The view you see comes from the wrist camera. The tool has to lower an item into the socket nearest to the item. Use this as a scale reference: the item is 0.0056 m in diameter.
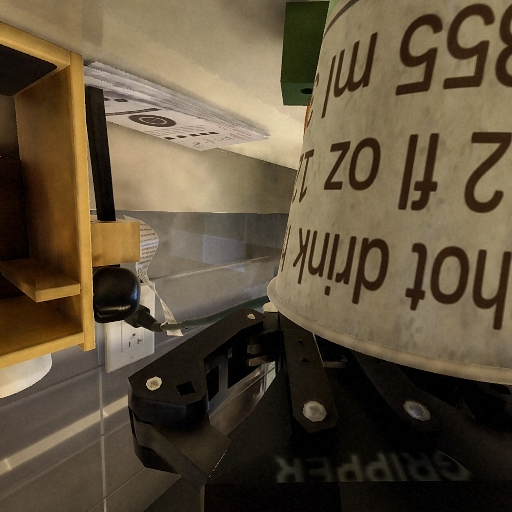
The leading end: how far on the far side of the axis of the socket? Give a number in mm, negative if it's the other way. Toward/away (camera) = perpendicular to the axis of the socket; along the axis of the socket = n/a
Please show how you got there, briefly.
Leading end at (312, 96), socket at (307, 91)
Gap along the axis ≈ 1.6 mm
Pushed straight in, it lands at (313, 92)
Its miss has a component of 1.5 px to the far side
Scale that way ≈ 0.86 px/mm
Offset = 1.5 / 0.86 = 1.7 mm
So: 1.7
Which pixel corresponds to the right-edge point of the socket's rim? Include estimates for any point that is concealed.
(314, 91)
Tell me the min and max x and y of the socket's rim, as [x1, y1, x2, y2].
[300, 88, 314, 94]
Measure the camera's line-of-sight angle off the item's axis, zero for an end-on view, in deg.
77°
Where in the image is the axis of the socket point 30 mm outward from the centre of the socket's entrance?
(301, 158)
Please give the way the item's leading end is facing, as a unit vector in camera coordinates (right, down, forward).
[0.04, -0.96, -0.29]
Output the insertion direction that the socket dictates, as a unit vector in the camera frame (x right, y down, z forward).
[0.06, -0.98, -0.18]
